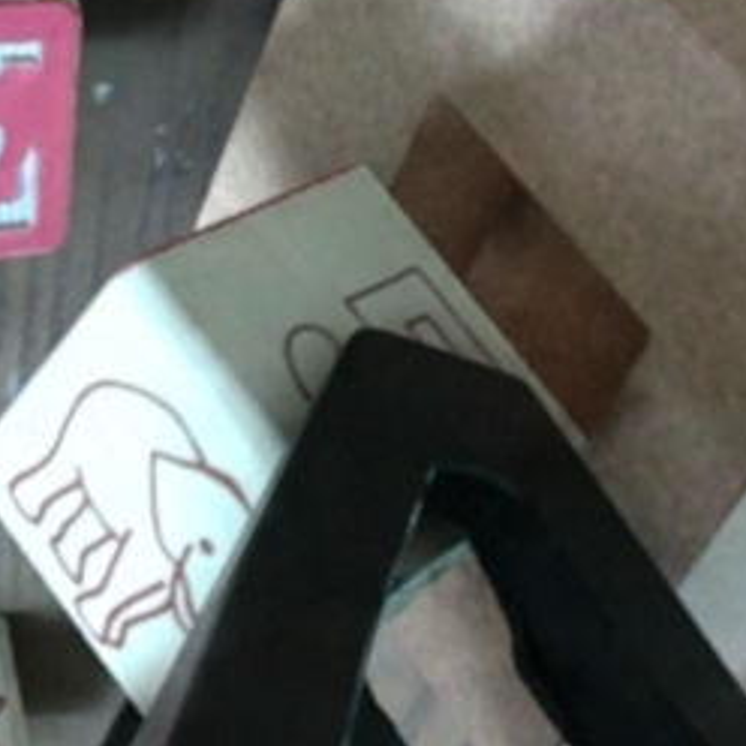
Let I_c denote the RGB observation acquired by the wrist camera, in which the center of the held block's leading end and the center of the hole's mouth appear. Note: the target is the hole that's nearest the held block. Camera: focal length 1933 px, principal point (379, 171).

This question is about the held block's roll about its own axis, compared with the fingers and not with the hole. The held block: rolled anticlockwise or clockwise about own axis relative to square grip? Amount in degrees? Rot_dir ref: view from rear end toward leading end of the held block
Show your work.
Across its leading end, its midline runs from (279, 256) to (495, 530)
Square in the fingers, that would run from (269, 269) to (507, 518)
So it's rolled about 7° clockwise
Answer: clockwise, 7°
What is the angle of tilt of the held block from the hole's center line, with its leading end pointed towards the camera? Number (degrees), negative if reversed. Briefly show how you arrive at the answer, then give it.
If it were straight, the held block would be seen about 53° from end-on
It's seen about 42° from end-on
Its rear end leans 53 - 42 = 11° nearer to the camera, so its leading end points further from the camera
Answer: -11
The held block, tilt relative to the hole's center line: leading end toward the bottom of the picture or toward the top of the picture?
up
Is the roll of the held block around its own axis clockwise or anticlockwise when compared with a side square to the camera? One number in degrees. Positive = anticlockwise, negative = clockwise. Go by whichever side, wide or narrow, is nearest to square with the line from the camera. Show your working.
Across its leading end, its midline runs from (279, 256) to (495, 530)
Square to the camera, that would run from (297, 240) to (475, 543)
So it's rolled about 11° anticlockwise
Answer: 11
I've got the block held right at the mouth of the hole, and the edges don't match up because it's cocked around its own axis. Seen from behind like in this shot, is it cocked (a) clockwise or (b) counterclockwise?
a
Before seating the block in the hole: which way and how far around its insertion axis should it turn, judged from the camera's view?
counterclockwise 12°
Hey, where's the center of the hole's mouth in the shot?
(474, 326)
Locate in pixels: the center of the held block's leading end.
(385, 390)
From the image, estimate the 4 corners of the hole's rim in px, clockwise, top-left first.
(437, 85), (654, 333), (511, 563), (327, 321)
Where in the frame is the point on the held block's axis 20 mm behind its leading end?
(236, 479)
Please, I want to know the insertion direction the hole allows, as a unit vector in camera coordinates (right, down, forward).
[0.77, -0.17, 0.62]
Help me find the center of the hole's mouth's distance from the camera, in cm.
17.3 cm
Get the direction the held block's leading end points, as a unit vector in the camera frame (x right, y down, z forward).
[0.58, -0.26, 0.77]
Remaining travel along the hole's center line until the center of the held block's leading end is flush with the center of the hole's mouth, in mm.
11.3 mm
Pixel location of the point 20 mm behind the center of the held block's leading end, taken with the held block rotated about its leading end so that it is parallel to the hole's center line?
(192, 451)
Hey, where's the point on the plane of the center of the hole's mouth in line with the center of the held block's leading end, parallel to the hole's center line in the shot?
(482, 360)
